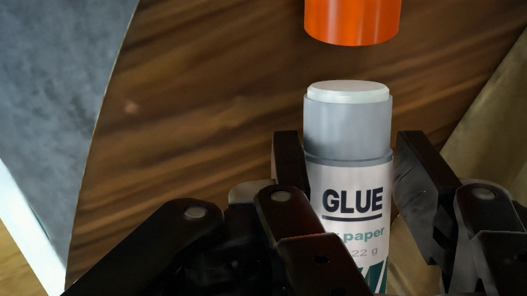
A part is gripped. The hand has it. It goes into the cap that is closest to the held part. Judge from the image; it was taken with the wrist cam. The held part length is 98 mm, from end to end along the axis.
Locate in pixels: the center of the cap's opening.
(351, 27)
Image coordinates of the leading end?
(348, 84)
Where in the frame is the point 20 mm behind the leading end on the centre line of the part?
(346, 154)
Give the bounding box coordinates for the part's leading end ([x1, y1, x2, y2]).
[307, 78, 389, 91]
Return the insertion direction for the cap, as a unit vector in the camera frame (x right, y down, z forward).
[-0.02, -0.84, -0.55]
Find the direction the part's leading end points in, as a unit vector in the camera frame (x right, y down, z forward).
[-0.01, -0.97, -0.26]
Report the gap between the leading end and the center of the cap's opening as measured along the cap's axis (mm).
9.8
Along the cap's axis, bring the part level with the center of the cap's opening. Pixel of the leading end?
(350, 51)
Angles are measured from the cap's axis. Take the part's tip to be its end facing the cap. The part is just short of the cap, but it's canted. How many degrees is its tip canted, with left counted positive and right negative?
+2°
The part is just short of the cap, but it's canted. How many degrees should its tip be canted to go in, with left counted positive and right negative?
-2°
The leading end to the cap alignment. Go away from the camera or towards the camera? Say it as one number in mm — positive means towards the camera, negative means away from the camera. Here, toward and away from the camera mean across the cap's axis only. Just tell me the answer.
-17.3
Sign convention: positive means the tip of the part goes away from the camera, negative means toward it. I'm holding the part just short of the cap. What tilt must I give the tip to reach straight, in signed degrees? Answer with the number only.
-18
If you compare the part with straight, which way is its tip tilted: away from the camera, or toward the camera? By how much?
Away from the camera, 18 degrees
